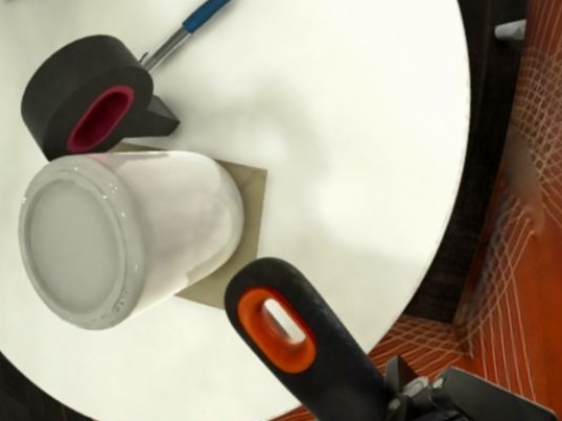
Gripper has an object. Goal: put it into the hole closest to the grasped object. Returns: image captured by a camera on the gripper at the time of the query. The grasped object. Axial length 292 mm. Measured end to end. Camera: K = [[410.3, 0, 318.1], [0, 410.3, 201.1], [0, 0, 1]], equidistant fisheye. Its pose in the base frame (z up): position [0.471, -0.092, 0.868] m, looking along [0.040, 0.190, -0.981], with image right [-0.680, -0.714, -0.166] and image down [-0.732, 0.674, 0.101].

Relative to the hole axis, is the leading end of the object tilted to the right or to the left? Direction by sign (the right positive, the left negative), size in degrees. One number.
0.5
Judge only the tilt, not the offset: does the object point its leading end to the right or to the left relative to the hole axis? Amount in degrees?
Right, 0.5°
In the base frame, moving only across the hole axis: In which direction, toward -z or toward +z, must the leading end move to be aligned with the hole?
-z
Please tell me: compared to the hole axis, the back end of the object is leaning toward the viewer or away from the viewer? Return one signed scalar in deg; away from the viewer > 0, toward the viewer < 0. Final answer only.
0.2
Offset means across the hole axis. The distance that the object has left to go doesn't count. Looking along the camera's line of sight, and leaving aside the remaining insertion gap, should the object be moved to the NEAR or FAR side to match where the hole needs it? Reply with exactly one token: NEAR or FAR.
FAR
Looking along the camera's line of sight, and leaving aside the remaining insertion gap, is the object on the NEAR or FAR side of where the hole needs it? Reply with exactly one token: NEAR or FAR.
NEAR
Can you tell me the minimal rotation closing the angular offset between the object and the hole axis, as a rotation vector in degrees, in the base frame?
[0, 0, 1]
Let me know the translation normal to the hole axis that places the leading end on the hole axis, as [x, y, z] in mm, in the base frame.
[0.0, 16.4, -20.6]
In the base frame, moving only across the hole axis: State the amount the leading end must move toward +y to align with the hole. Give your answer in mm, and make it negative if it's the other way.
16.4
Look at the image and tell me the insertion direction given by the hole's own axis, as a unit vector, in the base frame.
[1.00, 0.00, 0.00]
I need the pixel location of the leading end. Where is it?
(239, 270)
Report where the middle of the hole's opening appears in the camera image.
(100, 120)
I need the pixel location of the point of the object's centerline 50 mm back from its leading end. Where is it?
(320, 356)
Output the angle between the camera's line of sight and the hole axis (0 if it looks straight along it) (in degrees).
59.1°
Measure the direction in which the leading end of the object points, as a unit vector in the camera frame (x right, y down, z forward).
[-0.67, -0.74, 0.04]
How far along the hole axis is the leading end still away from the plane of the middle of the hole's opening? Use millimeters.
110.6 mm
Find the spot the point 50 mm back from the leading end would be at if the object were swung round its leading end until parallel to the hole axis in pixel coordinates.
(321, 355)
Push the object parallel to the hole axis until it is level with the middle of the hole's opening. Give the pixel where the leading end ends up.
(93, 92)
